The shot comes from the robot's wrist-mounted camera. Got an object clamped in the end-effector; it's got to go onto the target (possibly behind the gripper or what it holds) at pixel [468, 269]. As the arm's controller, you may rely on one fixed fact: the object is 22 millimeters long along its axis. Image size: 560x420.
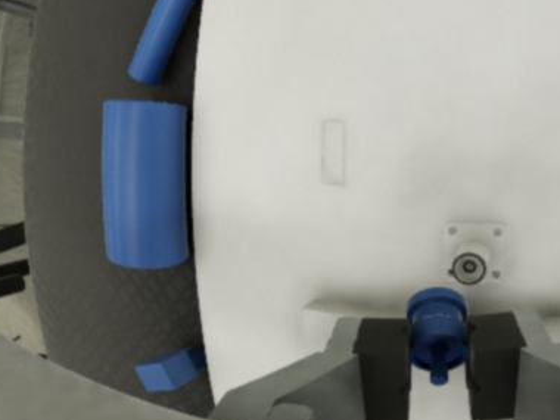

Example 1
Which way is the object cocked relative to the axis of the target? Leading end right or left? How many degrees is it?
Left, 18°

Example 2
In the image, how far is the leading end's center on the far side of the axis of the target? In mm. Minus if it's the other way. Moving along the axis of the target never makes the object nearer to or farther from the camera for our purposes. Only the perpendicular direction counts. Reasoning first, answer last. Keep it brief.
Leading end at [436, 307], target at [468, 269]
Gap along the axis ≈ 4.6 mm
Pushed straight on, it lands at [440, 300]
Its miss has a component of 39.4 px away from the camera
Scale that way ≈ 3.74 px/mm
Offset = 39.4 / 3.74 = 10.5 mm
So: 10.5

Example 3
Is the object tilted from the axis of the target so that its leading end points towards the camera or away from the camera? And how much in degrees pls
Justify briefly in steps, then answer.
Leading end at [436, 307]
20 mm back along its center line: [439, 373]
If it were straight, that would be at [418, 345]
The difference has a component of 23.1 px away from the camera
At about 4.11 px/mm, that's 23.1 / 4.11 = 5.6 mm
Its back end leans asin(5.6 / 20) = 16° that way, so its leading end points towards the camera
So: Towards, 16°

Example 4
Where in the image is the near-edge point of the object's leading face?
[448, 286]

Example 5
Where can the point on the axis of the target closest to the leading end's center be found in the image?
[466, 275]
